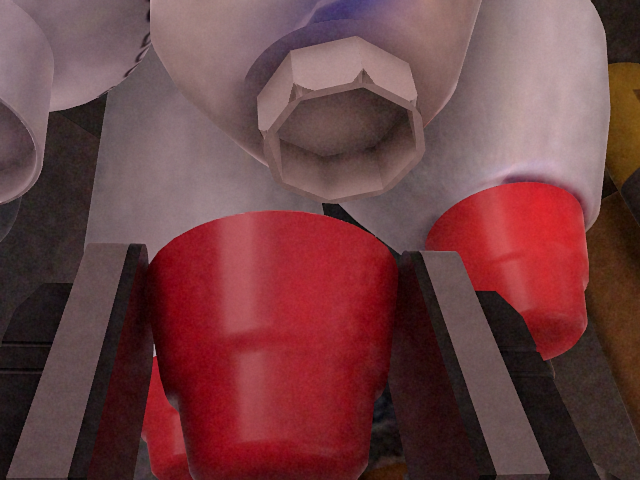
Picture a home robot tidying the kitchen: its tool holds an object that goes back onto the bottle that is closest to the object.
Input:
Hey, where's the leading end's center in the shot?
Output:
[273, 283]
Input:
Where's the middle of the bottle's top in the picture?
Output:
[345, 148]
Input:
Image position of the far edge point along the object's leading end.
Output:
[286, 341]
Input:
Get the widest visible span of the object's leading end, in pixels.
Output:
253 px
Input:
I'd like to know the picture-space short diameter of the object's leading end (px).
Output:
137 px
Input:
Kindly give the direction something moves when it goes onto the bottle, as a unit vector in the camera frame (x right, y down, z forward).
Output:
[-0.09, -0.77, 0.63]
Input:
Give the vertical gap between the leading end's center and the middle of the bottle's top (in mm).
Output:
28 mm
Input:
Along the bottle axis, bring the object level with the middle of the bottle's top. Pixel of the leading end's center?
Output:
[264, 145]
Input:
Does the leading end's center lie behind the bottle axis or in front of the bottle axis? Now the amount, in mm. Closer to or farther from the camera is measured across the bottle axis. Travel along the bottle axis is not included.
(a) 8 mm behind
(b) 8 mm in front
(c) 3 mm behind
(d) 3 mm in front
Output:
d
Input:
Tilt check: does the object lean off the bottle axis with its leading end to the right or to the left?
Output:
Right
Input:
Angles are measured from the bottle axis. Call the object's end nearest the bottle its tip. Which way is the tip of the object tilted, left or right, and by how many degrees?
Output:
Right, 2 degrees
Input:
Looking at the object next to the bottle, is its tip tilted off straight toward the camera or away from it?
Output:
Its tip is tilted off toward the camera.
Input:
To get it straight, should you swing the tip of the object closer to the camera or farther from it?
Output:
farther
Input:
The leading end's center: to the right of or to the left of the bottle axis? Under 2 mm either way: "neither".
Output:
Left
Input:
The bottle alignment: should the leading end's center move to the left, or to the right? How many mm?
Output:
Right, 13 mm
